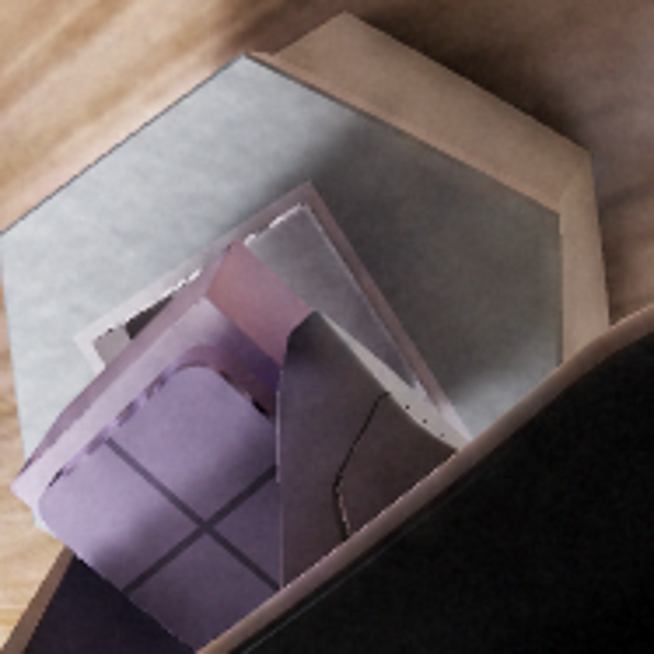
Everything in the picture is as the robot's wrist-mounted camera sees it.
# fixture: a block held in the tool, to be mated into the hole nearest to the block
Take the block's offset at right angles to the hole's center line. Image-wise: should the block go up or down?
Up
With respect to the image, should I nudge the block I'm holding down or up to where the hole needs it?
up
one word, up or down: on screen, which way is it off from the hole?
down
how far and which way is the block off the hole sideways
1.1 mm left
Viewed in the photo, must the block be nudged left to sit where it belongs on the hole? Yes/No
No
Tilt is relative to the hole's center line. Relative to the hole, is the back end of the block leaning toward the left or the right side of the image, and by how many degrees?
Toward the right side, 8 degrees
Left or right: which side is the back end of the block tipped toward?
Right
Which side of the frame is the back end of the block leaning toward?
Right
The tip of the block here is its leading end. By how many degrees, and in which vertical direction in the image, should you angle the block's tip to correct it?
8° down
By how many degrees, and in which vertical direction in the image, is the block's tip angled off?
8° up
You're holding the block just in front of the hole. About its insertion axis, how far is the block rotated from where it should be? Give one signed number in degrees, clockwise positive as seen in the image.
-11°
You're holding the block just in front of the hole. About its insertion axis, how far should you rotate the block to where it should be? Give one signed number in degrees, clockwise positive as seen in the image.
+11°
